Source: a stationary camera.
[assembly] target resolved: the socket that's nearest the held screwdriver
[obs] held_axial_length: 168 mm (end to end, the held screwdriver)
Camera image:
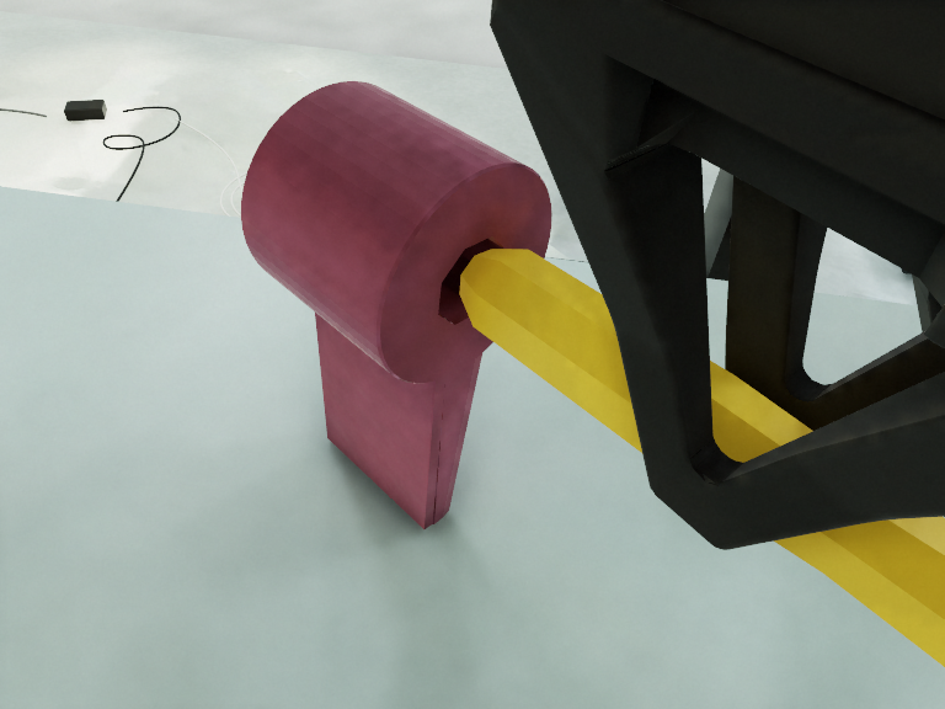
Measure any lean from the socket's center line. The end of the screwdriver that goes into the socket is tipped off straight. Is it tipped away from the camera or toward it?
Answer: away
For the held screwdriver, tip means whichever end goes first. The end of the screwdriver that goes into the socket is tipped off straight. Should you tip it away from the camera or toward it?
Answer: toward
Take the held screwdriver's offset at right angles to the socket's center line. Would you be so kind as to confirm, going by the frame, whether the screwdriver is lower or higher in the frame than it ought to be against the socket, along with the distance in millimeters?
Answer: Higher, 1.9 mm
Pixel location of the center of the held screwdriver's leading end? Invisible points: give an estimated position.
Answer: (481, 275)
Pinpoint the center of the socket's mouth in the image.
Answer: (473, 281)
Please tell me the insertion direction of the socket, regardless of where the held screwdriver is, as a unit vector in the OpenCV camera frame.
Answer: [-0.71, -0.53, 0.46]
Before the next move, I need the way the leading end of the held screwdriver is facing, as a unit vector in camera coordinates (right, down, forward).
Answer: [-0.65, -0.51, 0.56]
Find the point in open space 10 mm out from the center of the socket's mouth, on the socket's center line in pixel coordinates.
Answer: (509, 306)
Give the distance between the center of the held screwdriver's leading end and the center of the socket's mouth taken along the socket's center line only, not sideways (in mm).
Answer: 1.0 mm
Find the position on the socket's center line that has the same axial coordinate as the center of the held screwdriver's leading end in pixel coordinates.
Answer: (476, 284)
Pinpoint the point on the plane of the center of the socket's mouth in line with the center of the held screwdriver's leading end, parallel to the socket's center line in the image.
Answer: (477, 273)
